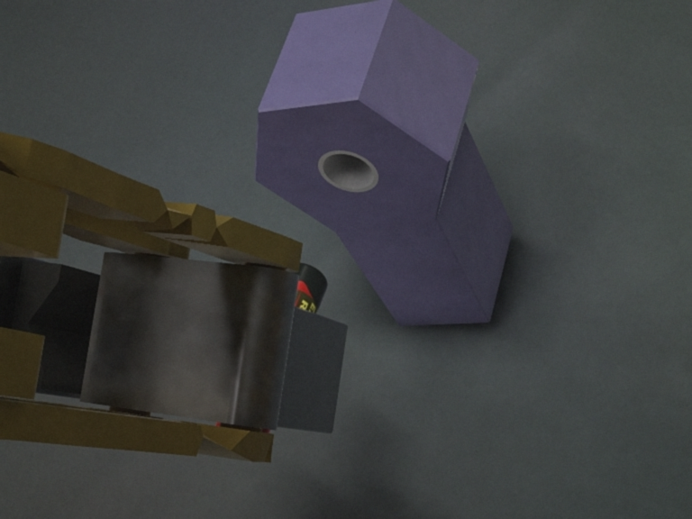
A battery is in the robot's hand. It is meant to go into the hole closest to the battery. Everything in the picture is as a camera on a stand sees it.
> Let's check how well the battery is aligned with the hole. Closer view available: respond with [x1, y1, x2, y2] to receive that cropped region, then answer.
[220, 120, 480, 380]
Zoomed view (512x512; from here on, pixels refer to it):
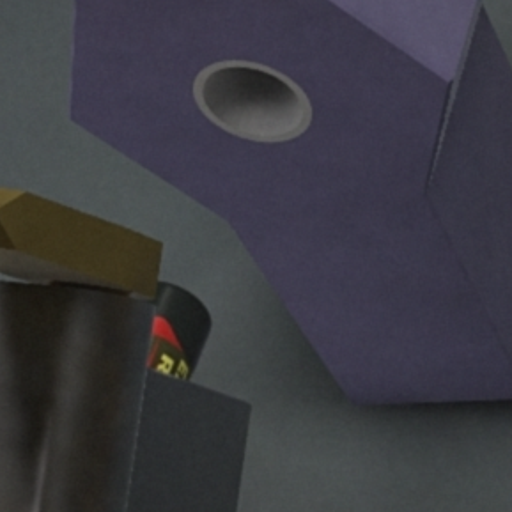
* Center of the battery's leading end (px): (170, 303)
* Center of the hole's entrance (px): (252, 101)
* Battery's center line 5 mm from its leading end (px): (156, 337)
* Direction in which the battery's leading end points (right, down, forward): [0.29, -0.73, 0.63]
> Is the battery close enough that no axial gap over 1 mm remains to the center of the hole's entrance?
No
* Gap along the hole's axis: 23.7 mm
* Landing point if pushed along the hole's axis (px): (228, 138)
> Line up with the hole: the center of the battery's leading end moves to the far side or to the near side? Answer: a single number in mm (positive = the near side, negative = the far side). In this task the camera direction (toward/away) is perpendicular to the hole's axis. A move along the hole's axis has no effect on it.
7.9
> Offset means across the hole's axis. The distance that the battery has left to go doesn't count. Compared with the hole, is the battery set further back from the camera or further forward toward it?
Further back
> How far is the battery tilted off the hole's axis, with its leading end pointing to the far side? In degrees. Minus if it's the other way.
5
